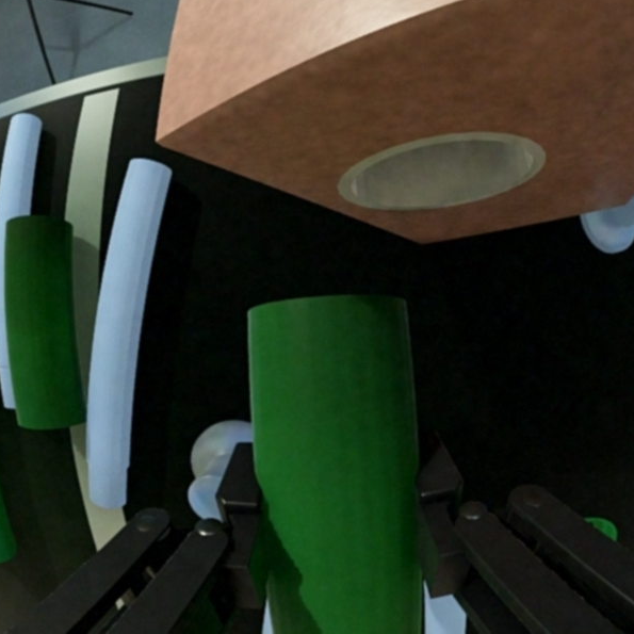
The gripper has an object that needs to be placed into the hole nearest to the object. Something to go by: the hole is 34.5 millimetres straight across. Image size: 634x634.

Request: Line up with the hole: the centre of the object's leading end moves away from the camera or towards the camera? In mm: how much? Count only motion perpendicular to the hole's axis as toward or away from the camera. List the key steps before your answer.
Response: Leading end at [327, 310], hole at [443, 180]
Gap along the axis ≈ 21.8 mm
Pushed straight in, it lands at [320, 202]
Its miss has a component of 8.5 px away from the camera
Scale that way ≈ 1.58 px/mm
Offset = 8.5 / 1.58 = 5.4 mm
So: Towards, 5.4 mm
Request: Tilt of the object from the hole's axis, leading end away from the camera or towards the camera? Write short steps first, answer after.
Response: Leading end at [327, 310]
50 mm back along its center line: [342, 552]
If it were straight, that would be at [341, 535]
The difference has a component of 19.1 px towards the camera
At about 2.65 px/mm, that's 19.1 / 2.65 = 7.2 mm
Its back end leans asin(7.2 / 50) = 8° that way, so its leading end points away from the camera
So: Away
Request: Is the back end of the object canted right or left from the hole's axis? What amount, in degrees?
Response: Right, 1°
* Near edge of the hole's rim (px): [457, 140]
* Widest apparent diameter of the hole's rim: 183 px
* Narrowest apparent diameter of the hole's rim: 61 px
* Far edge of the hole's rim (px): [433, 205]
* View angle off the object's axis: 81°
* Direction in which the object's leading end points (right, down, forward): [-0.06, -0.93, 0.37]
